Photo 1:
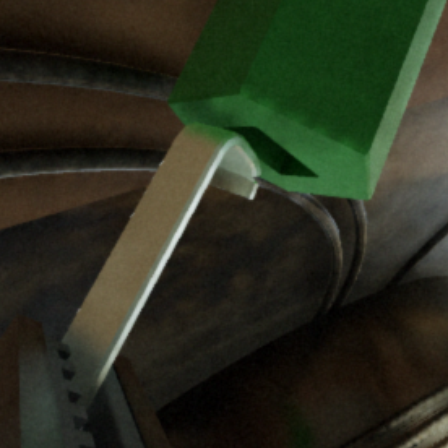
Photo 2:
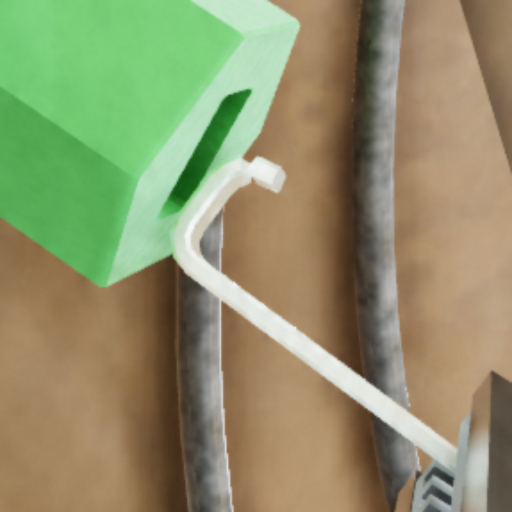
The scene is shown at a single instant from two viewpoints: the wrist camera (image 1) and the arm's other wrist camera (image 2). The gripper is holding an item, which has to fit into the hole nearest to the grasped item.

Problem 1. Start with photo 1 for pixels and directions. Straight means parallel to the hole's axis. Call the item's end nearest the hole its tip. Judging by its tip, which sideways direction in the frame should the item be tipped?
Left
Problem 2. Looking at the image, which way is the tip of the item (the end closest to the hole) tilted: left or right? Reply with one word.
right
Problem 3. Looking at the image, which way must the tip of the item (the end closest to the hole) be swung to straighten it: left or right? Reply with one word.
left
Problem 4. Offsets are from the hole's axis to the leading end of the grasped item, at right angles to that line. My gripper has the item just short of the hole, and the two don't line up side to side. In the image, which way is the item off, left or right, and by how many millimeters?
Left, 6.3 mm
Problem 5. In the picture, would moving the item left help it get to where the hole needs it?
No
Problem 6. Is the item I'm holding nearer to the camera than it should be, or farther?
It's nearer than it should be.
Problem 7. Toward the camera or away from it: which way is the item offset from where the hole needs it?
Toward
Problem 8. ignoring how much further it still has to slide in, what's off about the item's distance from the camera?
it's too close
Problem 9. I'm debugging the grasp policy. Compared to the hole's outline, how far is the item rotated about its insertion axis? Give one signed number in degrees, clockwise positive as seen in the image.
21.2°
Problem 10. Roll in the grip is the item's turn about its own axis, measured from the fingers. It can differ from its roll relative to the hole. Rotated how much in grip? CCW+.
-24.2°
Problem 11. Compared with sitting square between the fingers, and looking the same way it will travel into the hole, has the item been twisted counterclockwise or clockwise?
clockwise
